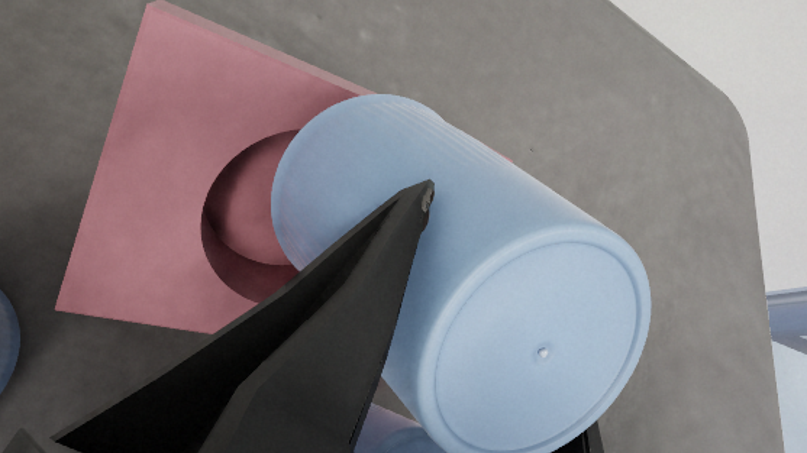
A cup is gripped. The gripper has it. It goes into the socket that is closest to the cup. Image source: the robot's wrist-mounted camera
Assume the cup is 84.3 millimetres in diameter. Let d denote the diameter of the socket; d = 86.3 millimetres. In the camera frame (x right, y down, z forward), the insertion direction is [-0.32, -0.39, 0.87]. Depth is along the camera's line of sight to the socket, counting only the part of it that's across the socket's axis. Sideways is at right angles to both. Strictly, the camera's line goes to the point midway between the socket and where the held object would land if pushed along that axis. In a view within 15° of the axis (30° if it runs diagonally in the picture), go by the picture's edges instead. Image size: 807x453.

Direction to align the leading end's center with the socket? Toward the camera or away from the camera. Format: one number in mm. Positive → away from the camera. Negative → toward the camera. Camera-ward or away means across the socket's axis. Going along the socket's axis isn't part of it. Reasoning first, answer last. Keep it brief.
Leading end at x=375, y=198, socket at x=306, y=225
Gap along the axis ≈ 16.2 mm
Pushed straight in, it lands at x=364, y=184
Its miss has a component of 6.6 px toward the camera
Scale that way ≈ 2.03 px/mm
Offset = 6.6 / 2.03 = 3.3 mm
Answer: 3.3
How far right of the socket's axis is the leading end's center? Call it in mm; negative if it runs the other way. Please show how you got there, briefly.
Leading end at x=375, y=198, socket at x=306, y=225
Gap along the axis ≈ 16.2 mm
Pushed straight in, it lands at x=364, y=184
Its miss has a component of 70.5 px right
Scale that way ≈ 2.3 px/mm
Offset = 70.5 / 2.3 = 30.7 mm
Answer: 30.7
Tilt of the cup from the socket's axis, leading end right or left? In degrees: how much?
Left, 3 deg
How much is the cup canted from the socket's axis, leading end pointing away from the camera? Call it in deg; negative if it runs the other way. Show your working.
If it were straight, the cup would be seen about 30° from end-on
It's seen about 26° from end-on
Its back end leans 30 - 26 = 4° toward the camera, so its leading end points away from the camera
Answer: 4
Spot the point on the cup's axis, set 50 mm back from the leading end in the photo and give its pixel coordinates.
x=426, y=246
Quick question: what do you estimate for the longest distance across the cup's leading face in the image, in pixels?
207 px
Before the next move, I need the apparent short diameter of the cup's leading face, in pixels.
186 px
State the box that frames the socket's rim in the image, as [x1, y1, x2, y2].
[200, 129, 399, 308]
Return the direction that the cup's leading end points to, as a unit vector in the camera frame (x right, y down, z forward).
[-0.33, -0.29, 0.90]
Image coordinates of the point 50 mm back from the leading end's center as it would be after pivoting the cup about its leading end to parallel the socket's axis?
x=424, y=260
